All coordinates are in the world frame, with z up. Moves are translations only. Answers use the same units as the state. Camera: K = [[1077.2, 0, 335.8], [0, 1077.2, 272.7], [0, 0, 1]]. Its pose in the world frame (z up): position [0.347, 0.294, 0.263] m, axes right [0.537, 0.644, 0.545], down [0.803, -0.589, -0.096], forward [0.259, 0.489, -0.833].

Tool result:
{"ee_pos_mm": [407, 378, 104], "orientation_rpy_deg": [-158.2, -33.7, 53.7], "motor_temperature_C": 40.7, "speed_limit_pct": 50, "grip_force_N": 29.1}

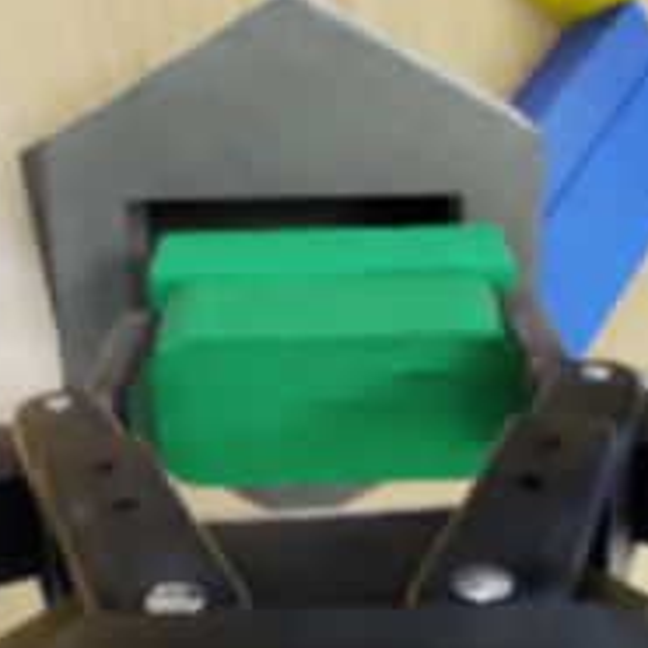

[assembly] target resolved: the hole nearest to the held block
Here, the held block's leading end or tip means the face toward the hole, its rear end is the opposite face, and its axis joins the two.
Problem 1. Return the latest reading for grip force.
29.1 N

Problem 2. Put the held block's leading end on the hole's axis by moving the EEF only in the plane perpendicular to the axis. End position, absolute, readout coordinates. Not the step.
[401, 375, 101]
